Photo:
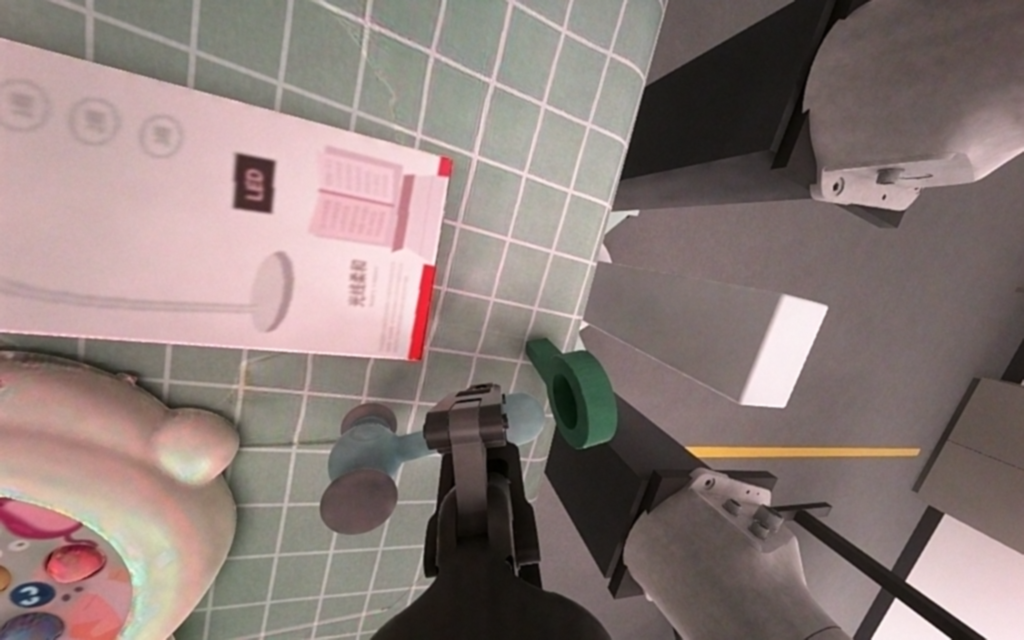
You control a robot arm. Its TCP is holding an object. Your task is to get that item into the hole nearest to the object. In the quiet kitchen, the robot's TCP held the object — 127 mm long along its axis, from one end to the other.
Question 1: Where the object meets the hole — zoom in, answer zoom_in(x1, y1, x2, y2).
zoom_in(340, 270, 610, 540)
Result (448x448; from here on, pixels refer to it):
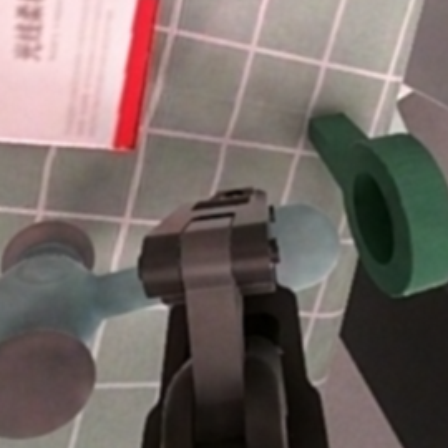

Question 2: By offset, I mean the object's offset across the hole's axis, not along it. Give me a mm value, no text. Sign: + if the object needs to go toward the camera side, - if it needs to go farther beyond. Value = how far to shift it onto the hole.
4.6

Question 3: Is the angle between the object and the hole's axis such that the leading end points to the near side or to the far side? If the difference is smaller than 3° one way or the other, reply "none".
none

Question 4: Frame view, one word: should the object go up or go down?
up

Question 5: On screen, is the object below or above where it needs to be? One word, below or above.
below

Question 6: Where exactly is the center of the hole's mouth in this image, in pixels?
(371, 217)

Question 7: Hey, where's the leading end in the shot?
(337, 234)

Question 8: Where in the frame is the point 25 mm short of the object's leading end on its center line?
(277, 250)

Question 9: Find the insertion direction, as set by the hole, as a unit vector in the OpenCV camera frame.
[0.95, -0.16, 0.27]

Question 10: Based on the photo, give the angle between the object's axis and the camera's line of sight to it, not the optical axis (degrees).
71.4

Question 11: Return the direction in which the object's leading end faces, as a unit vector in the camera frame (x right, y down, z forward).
[0.95, -0.16, 0.28]

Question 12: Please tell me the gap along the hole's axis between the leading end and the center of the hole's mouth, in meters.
0.0141

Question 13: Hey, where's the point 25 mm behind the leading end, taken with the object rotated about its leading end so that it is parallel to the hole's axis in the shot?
(277, 249)

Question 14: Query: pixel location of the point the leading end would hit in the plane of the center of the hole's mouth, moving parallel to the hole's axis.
(370, 226)

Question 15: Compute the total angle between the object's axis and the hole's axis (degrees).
0.8
